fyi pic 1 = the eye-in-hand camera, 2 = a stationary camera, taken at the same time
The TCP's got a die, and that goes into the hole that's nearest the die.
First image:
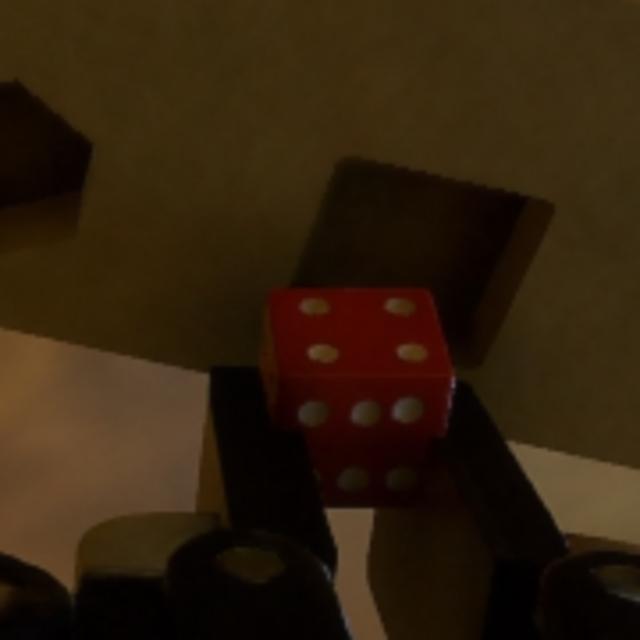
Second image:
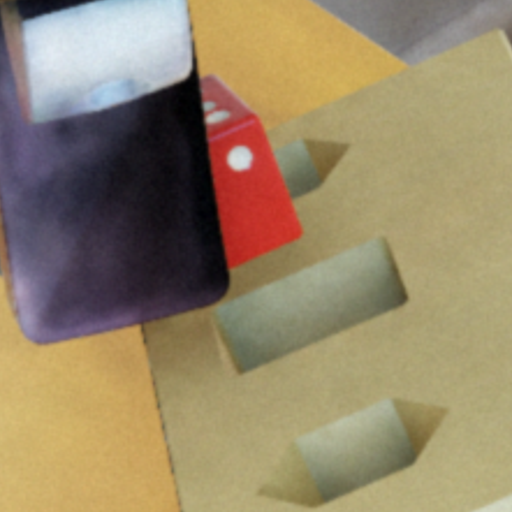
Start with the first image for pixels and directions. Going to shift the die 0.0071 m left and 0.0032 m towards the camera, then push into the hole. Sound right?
Not yet. That move goes the wrong way. Swing the die's back end 6° left and 2° away from the camera, pivoting on its leading end. Twist it 12° clockwise, as seen from its back end. Move the die 0.0071 m right and 0.0032 m towards the camera. Then guide it straight in.

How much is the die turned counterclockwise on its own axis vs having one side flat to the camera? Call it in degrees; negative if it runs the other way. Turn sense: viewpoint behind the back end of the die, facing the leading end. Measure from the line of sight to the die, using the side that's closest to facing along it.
-17

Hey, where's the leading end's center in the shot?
(339, 352)

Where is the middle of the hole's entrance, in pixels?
(412, 266)

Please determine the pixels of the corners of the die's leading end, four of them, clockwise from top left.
(262, 285), (430, 284), (413, 415), (253, 416)

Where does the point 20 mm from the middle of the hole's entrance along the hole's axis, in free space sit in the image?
(426, 398)

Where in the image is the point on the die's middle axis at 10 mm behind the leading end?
(355, 414)

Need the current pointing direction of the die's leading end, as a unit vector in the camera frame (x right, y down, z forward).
[0.00, -0.54, 0.84]

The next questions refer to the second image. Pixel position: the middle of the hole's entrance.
(307, 306)

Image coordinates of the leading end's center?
(220, 242)

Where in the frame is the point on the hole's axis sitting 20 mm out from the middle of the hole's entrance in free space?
(228, 135)

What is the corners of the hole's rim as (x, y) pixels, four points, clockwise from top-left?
(208, 310), (384, 232), (410, 301), (227, 382)

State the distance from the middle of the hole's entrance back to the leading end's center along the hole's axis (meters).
0.0081

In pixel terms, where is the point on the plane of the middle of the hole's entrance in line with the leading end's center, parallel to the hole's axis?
(252, 309)

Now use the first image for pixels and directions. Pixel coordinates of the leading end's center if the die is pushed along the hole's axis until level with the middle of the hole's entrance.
(337, 301)
